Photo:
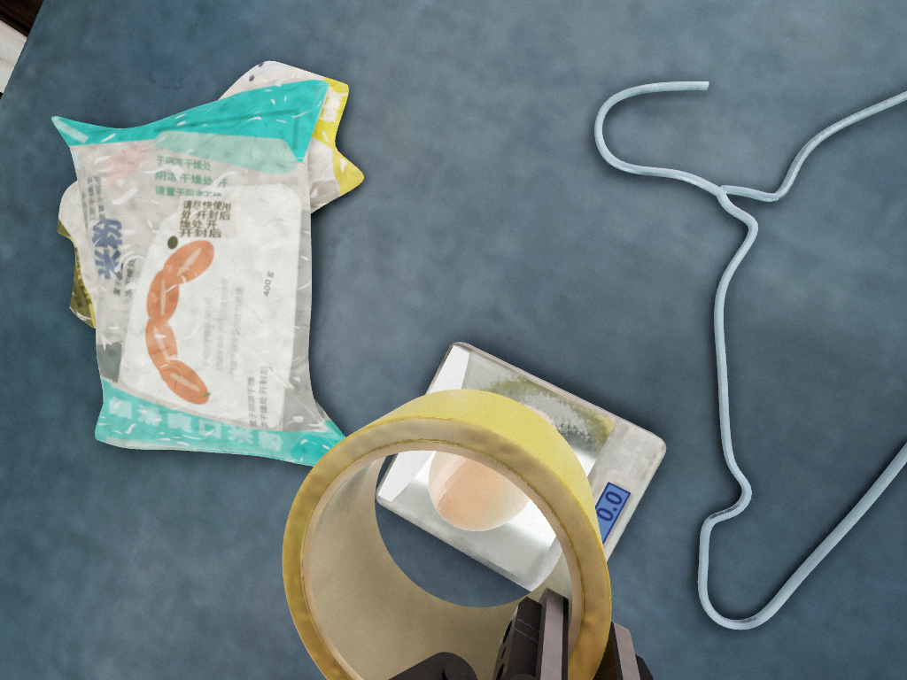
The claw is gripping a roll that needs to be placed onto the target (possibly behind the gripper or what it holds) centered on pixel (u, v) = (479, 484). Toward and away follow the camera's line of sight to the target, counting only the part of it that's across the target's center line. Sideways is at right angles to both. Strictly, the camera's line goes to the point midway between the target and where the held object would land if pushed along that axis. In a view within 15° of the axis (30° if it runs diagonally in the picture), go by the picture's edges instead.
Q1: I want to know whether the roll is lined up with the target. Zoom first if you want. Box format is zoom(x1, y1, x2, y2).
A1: zoom(260, 280, 640, 660)
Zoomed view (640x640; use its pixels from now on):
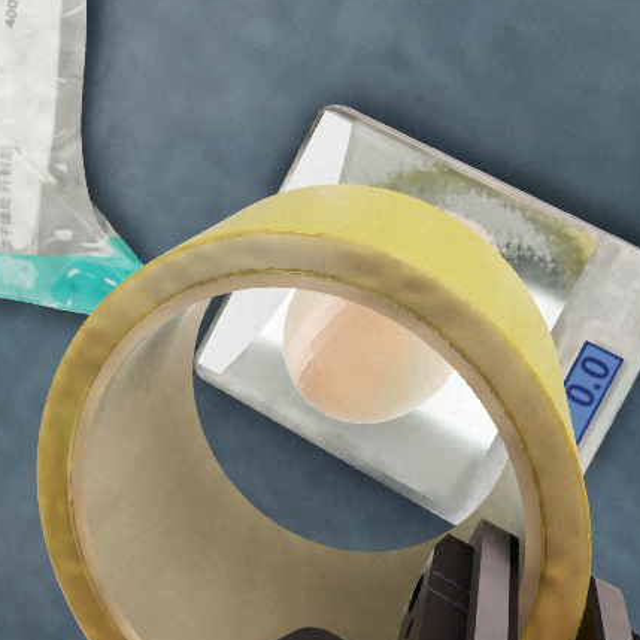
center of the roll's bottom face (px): [347, 389]
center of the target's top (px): [368, 344]
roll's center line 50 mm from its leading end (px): [292, 506]
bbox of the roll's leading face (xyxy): [155, 183, 564, 592]
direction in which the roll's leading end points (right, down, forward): [0.22, -0.05, 0.97]
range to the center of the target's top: 20.4 cm
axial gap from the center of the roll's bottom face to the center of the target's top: 10.5 mm
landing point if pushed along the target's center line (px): [353, 376]
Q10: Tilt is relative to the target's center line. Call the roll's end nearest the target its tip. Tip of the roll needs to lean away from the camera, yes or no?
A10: Yes
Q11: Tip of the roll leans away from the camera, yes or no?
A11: No
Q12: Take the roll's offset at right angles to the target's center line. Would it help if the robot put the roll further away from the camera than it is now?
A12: No
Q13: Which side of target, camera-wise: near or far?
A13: Far.
